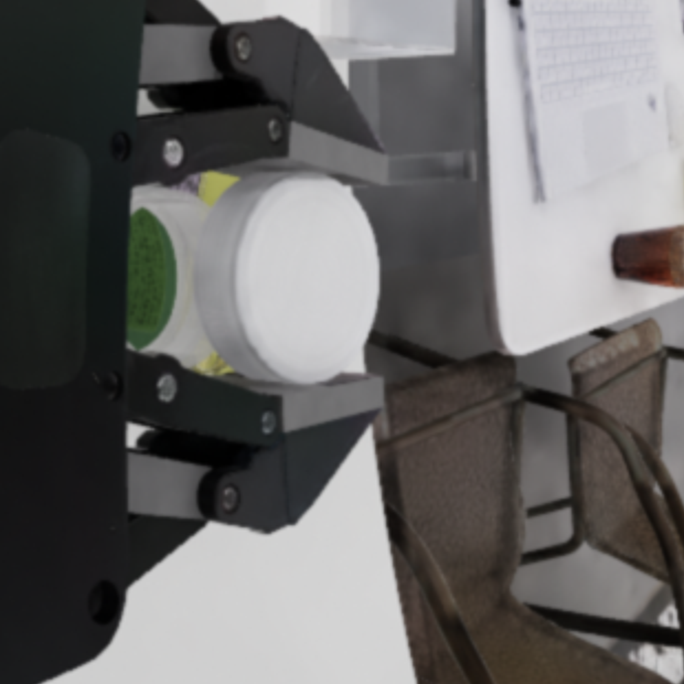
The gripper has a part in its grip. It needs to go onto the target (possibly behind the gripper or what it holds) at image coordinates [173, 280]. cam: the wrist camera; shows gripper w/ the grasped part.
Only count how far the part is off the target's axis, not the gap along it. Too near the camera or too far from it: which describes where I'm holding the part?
Too far from it.
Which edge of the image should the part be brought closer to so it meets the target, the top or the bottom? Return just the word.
bottom
